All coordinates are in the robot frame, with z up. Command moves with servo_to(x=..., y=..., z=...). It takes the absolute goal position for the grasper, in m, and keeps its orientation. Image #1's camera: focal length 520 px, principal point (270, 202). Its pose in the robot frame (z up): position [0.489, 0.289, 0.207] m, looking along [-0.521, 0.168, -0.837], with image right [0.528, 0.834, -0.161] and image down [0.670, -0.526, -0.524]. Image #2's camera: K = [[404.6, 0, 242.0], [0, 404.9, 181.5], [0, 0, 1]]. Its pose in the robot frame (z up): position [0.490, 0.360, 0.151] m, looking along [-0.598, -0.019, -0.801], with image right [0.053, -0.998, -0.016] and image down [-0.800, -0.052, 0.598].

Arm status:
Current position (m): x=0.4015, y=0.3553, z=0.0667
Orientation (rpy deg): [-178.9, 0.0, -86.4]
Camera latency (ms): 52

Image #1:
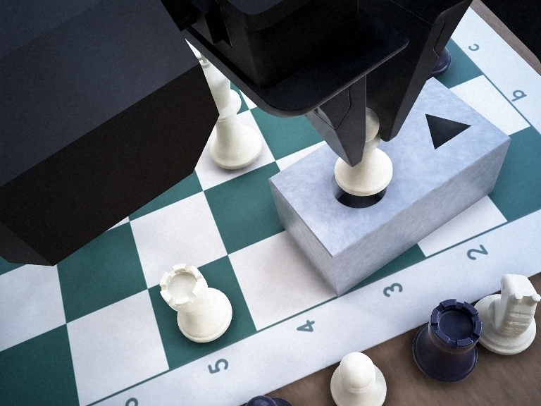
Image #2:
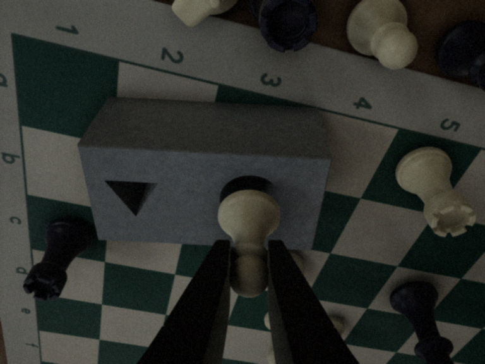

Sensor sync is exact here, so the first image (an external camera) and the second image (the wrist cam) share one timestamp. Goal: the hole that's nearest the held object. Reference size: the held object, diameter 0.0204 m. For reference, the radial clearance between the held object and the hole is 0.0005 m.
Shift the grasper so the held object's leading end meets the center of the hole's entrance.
servo_to(x=0.3990, y=0.3549, z=0.0573)
